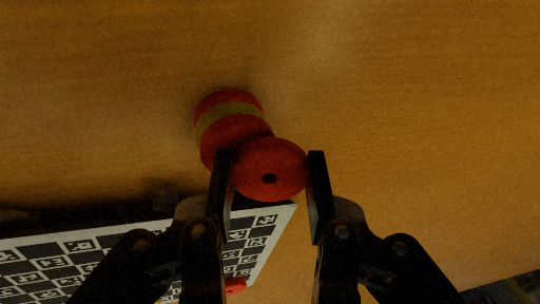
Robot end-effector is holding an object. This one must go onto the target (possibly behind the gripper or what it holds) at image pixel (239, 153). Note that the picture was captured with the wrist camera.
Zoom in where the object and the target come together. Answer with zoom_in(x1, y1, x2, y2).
zoom_in(170, 30, 410, 270)
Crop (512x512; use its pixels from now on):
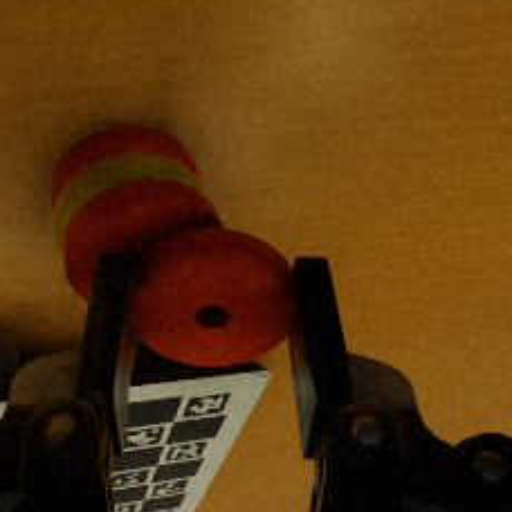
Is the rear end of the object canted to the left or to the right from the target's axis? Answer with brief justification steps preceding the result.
Leading end at (212, 287)
10 mm back along its center line: (212, 319)
If it were straight, that would be at (224, 321)
The difference has a component of 10.7 px to the left
At about 4.55 px/mm, that's 10.7 / 4.55 = 2.4 mm
Its rear end leans asin(2.4 / 10) = 14° that way, so its leading end points to the right
So: left
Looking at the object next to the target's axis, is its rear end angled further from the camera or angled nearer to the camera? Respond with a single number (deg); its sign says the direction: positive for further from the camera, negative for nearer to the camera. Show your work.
If it were straight, the object would be seen about 53° from end-on
It's seen about 46° from end-on
Its rear end leans 53 - 46 = 7° nearer to the camera, so its leading end points further from the camera
So: -7
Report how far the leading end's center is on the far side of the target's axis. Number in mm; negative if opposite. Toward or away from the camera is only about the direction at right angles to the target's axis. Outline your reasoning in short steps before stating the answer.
Leading end at (212, 287), target at (149, 264)
Gap along the axis ≈ 7.5 mm
Pushed straight on, it lands at (204, 263)
Its miss has a component of 14.5 px further from the camera
Scale that way ≈ 2.73 px/mm
Offset = 14.5 / 2.73 = 5.3 mm
So: +5.3
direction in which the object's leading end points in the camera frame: [0.00, -0.69, 0.72]
